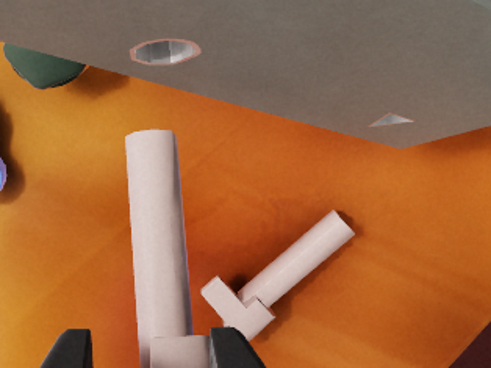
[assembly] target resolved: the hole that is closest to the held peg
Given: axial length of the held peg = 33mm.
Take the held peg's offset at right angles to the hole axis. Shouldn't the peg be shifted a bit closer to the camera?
No
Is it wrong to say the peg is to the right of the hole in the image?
Yes
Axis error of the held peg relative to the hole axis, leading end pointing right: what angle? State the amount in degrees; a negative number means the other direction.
-1
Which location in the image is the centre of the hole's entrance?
(164, 52)
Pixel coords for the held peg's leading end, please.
(150, 136)
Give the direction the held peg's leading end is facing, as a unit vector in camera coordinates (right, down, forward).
[-0.06, -0.92, 0.39]
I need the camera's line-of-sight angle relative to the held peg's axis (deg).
74°
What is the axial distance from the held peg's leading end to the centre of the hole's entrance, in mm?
12 mm
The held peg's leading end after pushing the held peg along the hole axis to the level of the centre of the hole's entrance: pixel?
(145, 43)
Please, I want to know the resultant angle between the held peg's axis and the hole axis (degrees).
1°
